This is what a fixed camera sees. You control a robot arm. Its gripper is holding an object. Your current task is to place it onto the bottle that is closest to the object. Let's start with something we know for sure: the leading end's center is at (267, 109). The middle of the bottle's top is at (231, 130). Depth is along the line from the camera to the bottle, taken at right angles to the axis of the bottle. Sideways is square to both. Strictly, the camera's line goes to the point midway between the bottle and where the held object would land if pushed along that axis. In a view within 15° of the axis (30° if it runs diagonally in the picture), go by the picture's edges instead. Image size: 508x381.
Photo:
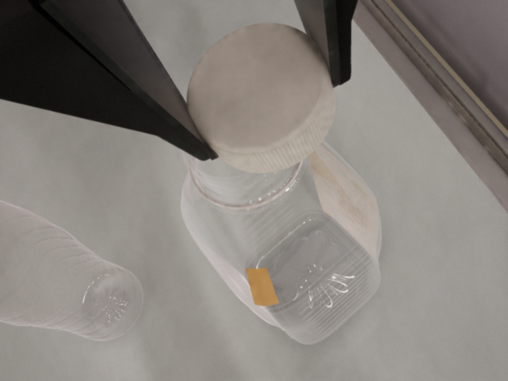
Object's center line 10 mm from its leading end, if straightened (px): (260, 90)
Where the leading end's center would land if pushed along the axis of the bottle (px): (270, 118)
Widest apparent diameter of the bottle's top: 113 px
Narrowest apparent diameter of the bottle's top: 91 px
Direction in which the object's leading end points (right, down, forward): [0.29, 0.30, 0.91]
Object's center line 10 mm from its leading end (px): (258, 93)
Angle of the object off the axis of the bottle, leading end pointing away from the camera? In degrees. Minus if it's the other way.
4.6
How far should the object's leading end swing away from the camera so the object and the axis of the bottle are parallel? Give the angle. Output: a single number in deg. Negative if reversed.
-4.6
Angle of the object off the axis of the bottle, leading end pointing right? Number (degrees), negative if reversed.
4.4
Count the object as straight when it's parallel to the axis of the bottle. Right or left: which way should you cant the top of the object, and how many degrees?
Right, 4.4 degrees
